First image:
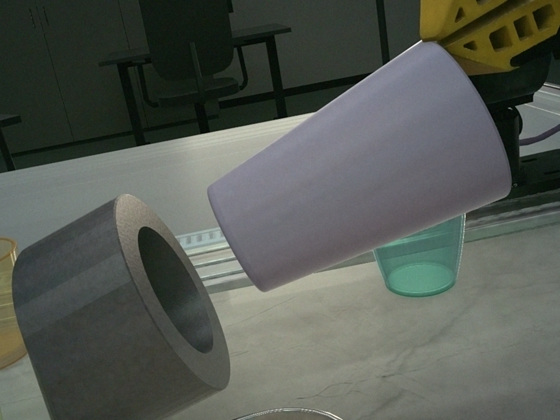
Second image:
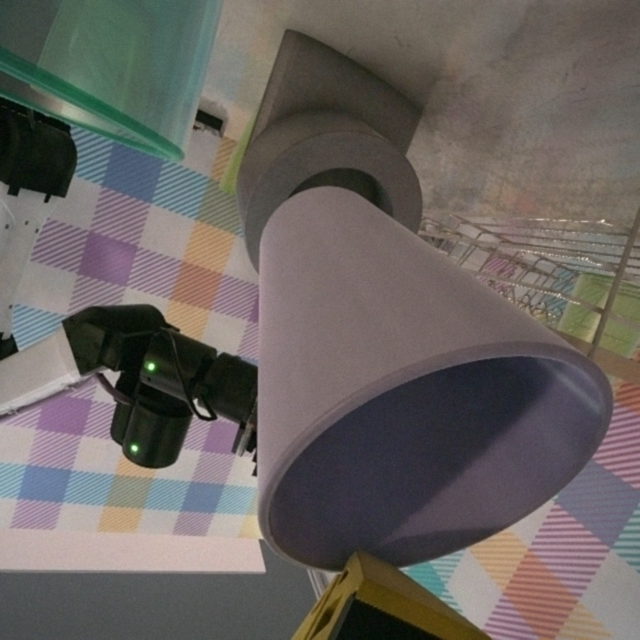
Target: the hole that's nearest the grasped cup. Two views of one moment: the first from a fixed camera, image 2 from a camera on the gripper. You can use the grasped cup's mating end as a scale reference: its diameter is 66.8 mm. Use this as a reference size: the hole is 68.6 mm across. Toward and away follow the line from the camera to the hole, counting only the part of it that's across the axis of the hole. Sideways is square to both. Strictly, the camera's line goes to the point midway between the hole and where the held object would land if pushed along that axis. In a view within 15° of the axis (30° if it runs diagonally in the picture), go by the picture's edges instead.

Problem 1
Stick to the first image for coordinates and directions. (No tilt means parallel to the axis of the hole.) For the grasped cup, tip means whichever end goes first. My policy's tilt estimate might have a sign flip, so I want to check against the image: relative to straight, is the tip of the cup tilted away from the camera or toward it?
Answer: The tip is tilted toward the camera.
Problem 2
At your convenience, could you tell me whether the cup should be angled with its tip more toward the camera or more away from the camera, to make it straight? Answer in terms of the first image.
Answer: Away
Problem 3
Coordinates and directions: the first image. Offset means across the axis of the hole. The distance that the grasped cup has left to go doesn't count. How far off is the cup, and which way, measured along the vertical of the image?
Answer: 7.5 mm toward the top
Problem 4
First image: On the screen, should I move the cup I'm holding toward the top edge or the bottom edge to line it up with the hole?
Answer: bottom
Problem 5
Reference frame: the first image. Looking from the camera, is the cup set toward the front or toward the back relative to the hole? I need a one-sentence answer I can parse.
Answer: It is set toward the back.
